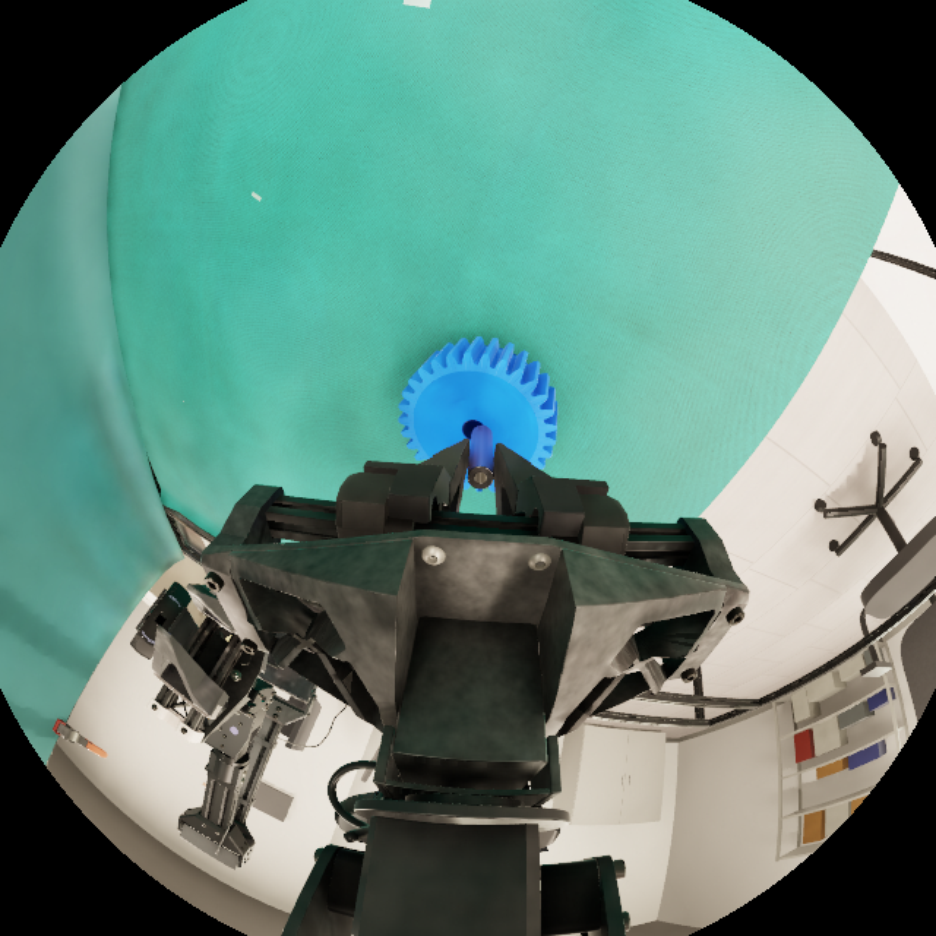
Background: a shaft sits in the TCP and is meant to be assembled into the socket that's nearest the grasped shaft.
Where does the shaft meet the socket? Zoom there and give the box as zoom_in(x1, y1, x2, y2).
zoom_in(400, 380, 550, 530)
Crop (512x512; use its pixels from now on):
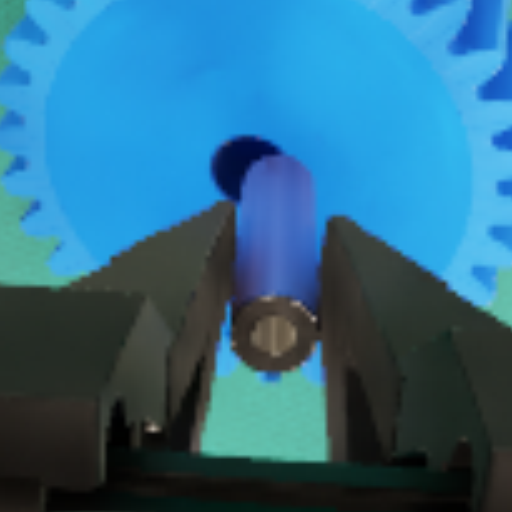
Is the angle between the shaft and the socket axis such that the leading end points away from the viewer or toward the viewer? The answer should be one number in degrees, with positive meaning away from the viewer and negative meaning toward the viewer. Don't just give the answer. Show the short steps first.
If it were straight, the shaft would be seen about 34° from end-on
It's seen about 21° from end-on
Its rear end leans 34 - 21 = 13° toward the viewer, so its leading end points away from the viewer
Final answer: 13
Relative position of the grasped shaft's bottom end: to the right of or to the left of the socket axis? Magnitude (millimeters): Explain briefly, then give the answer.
Leading end at (278, 187), socket at (251, 173)
Gap along the axis ≈ 3.0 mm
Pushed straight in, it lands at (282, 177)
Its miss has a component of 30.1 px to the right
Scale that way ≈ 5.78 px/mm
Offset = 30.1 / 5.78 = 5.2 mm
Final answer: right, 5.2 mm
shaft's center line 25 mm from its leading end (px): (276, 247)
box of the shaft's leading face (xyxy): [243, 153, 314, 219]
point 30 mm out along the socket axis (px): (209, 274)
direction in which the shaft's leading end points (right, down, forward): [0.05, -0.45, 0.89]
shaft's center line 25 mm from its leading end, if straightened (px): (246, 272)
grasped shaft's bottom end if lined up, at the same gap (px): (247, 182)
